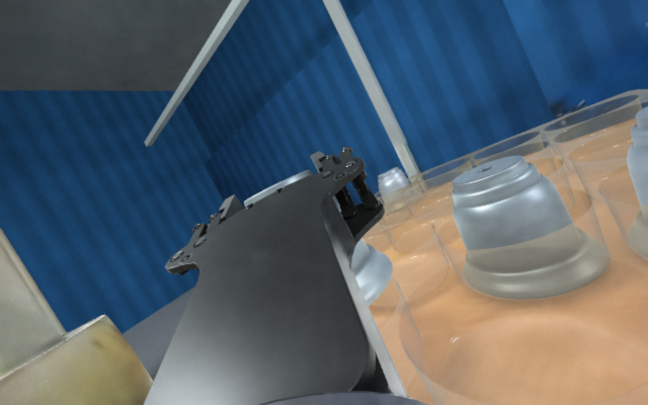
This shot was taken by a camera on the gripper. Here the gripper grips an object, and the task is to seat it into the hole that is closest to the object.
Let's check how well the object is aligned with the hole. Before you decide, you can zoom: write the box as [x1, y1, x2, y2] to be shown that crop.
[240, 85, 560, 405]
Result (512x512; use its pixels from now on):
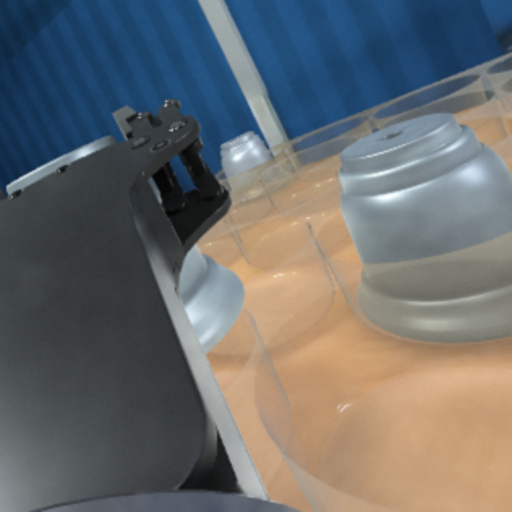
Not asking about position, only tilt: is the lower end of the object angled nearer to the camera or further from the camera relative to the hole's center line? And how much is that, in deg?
0°
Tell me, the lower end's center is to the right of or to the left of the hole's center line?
right
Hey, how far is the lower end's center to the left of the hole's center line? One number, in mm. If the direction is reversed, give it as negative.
-5
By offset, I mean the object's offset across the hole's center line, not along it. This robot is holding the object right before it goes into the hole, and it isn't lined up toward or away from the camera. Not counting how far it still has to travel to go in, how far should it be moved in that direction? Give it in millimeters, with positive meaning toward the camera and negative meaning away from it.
-8 mm
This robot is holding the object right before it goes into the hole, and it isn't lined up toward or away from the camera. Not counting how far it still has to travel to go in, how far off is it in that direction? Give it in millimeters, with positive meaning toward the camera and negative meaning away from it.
+8 mm
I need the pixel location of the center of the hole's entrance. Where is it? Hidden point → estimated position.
(150, 360)
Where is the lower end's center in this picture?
(146, 329)
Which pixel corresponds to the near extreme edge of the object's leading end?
(174, 378)
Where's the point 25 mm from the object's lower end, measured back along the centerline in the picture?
(121, 279)
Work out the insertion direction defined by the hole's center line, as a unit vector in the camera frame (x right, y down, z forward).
[0.45, 0.89, 0.08]
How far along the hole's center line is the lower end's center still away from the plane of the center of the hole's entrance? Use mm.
17 mm
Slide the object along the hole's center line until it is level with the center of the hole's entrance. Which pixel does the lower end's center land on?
(163, 362)
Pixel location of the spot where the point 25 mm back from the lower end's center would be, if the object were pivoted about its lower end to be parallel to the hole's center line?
(120, 279)
